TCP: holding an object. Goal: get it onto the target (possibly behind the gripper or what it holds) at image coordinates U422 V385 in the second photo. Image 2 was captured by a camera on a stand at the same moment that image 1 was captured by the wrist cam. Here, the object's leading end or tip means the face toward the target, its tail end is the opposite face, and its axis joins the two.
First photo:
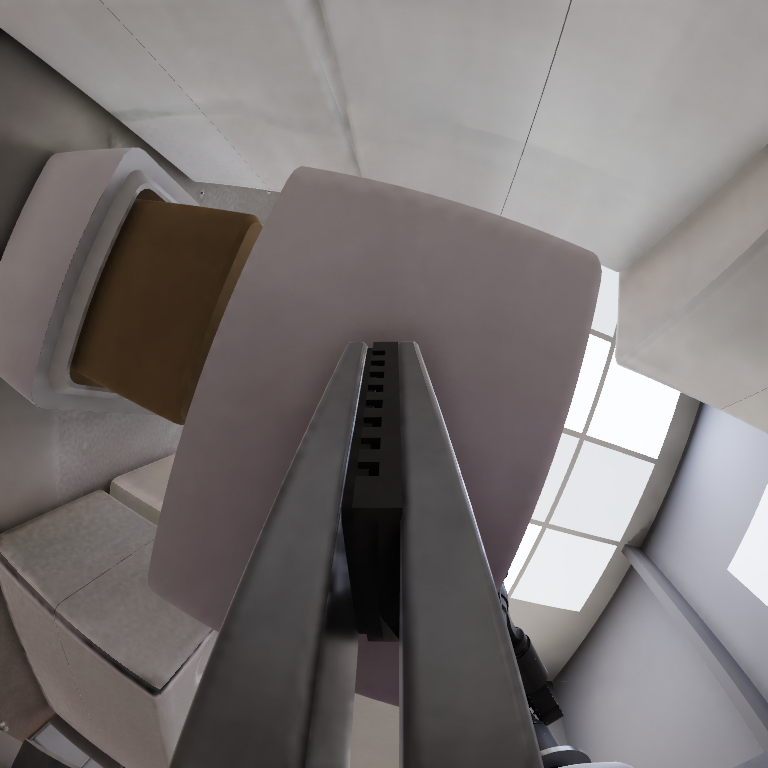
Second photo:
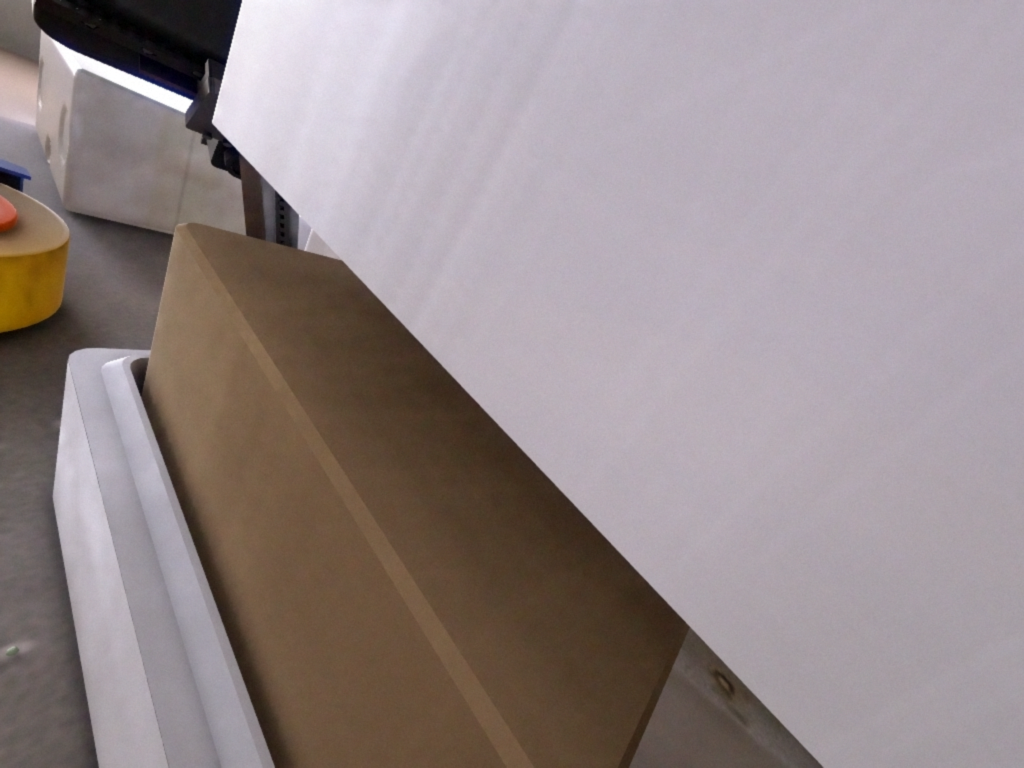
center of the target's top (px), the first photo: [292, 356]
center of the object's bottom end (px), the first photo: [322, 405]
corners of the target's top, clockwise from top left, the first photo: [254, 211], [346, 327], [313, 423], [174, 425]
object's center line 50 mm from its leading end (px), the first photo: [419, 441]
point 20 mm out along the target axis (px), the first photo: [324, 367]
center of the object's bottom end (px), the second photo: [559, 346]
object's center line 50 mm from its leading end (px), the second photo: [670, 181]
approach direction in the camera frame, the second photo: [-0.49, 0.79, 0.36]
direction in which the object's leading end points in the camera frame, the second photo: [-0.51, 0.79, 0.34]
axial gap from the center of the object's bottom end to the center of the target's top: 31.7 mm
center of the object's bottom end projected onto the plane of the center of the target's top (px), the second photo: [506, 428]
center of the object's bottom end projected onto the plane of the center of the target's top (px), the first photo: [266, 384]

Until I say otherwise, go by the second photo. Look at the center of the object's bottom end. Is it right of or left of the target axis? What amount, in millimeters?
right, 29.5 mm

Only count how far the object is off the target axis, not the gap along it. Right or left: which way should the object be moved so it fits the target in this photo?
left

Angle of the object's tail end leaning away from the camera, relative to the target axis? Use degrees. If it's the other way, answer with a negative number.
1

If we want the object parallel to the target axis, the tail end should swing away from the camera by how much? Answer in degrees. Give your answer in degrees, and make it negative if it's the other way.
-1

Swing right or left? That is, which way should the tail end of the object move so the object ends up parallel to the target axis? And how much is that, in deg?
left, 1 deg

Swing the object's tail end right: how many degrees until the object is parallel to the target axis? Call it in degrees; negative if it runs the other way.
-1

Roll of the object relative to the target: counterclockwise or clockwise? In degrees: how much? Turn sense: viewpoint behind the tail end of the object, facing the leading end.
0 deg

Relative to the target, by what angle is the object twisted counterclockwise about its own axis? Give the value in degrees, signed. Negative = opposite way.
0

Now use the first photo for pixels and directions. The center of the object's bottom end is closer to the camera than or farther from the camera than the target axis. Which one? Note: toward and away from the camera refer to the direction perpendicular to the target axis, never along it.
closer

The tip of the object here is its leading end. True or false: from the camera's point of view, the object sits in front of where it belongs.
True
